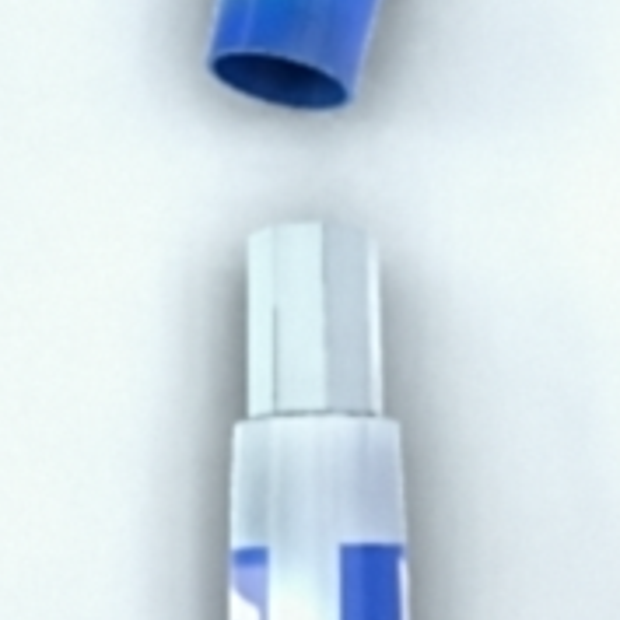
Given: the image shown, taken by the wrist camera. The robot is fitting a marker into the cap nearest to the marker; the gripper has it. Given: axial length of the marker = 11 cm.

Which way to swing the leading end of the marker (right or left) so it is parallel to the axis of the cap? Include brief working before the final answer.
Leading end at (313, 238)
30 mm back along its center line: (317, 540)
If it were straight, that would be at (252, 534)
The difference has a component of 64.5 px right
At about 10.37 px/mm, that's 64.5 / 10.37 = 6.2 mm
Its back end leans asin(6.2 / 30) = 12° that way, so its leading end points left
Answer: right
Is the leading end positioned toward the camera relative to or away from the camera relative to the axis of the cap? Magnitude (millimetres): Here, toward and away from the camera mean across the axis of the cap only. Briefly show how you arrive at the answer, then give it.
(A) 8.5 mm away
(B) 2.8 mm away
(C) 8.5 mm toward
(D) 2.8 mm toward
Leading end at (313, 238), cap at (280, 81)
Gap along the axis ≈ 16.3 mm
Pushed straight in, it lands at (345, 87)
Its miss has a component of 9.4 px toward the camera
Scale that way ≈ 3.35 px/mm
Offset = 9.4 / 3.35 = 2.8 mm
Answer: D
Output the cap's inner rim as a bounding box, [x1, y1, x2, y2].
[213, 51, 348, 108]
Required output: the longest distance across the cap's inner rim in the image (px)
139 px
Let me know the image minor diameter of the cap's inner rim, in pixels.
46 px
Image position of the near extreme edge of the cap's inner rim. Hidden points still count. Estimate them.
(283, 56)
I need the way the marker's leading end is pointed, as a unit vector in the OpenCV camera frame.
[-0.03, -0.99, 0.16]
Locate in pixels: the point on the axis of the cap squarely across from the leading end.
(248, 231)
